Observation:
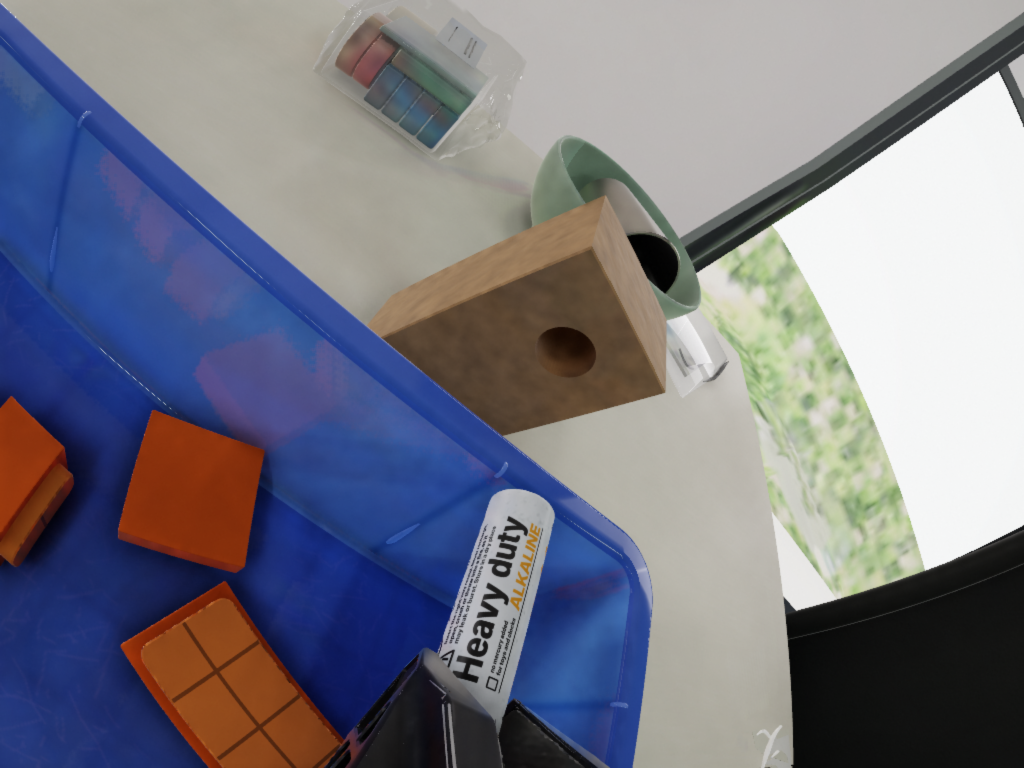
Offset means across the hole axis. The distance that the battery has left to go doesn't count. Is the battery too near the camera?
No
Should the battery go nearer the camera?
Yes
